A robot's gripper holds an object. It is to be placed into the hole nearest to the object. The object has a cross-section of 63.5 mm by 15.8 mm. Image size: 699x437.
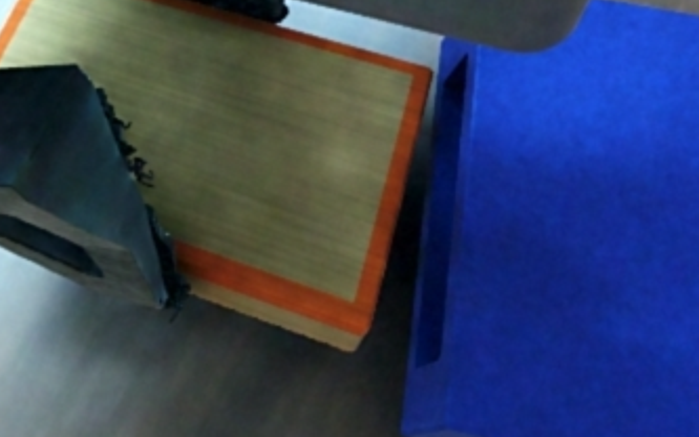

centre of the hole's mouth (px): [442, 206]
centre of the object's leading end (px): [396, 204]
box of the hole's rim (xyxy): [414, 50, 468, 369]
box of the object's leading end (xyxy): [354, 66, 435, 355]
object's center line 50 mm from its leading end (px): [171, 132]
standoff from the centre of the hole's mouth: 0.0085 m
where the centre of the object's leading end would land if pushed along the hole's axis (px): [438, 213]
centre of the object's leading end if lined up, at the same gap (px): [400, 197]
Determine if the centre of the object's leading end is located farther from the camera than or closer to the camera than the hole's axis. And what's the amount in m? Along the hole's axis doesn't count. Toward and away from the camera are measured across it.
farther, 0.0018 m
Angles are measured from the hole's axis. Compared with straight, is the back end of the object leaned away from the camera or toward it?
Away from the camera
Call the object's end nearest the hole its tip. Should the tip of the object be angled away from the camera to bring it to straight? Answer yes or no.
yes
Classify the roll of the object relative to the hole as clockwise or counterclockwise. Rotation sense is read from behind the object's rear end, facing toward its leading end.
counterclockwise
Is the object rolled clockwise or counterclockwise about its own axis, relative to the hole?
counterclockwise
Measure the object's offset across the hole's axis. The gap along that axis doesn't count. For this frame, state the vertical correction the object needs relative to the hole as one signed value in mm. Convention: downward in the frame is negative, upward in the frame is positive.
+1.5 mm
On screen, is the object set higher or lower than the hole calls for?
lower
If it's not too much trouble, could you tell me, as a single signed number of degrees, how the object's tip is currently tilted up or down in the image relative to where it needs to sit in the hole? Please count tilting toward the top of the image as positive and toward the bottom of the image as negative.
-6°
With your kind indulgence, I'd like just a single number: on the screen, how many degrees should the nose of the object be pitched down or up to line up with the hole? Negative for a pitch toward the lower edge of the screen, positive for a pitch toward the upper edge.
+6°
